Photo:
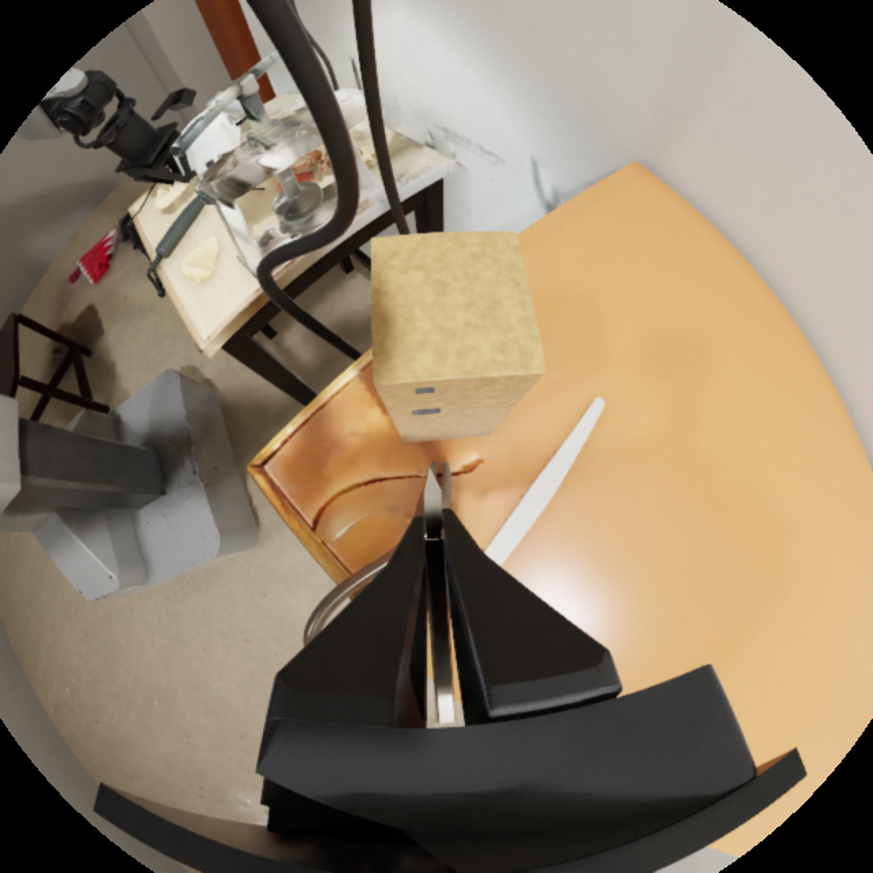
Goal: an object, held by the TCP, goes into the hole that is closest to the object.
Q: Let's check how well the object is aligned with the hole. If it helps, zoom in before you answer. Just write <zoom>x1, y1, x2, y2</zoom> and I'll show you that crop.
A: <zoom>340, 340, 560, 560</zoom>
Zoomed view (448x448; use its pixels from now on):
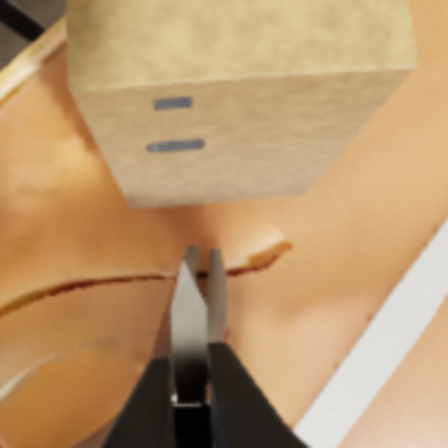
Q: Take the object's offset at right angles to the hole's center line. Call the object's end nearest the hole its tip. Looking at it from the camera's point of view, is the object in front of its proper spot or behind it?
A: behind
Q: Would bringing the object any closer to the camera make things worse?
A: No
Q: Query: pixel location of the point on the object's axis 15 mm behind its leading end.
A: (188, 349)
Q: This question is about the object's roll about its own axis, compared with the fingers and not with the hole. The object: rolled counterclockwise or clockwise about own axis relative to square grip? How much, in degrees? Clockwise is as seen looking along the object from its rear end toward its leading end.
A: Hard to tell from this view: probably between 20.0 degrees clockwise and 11.0 degrees counterclockwise. I'd look again from closer, or from another side.
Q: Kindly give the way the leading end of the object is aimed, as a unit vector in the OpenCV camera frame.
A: [-0.06, -0.99, 0.14]
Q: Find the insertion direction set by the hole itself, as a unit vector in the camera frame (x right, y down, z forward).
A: [-0.08, -0.98, 0.17]
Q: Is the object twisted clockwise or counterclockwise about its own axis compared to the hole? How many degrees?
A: Hard to tell from this view: probably between 23.0 degrees clockwise and 7.0 degrees counterclockwise. I'd look again from closer, or from another side.
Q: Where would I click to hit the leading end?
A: (183, 259)
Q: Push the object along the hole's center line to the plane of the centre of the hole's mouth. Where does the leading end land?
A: (174, 154)
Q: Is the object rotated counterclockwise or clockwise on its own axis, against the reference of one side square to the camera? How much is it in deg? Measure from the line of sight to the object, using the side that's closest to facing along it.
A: Can't tell exactly from this view: somewhere between 29.0 degrees clockwise and 2.0 degrees counterclockwise. I'd look again from closer, or from another side.
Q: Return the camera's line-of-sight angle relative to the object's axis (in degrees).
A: 87.0
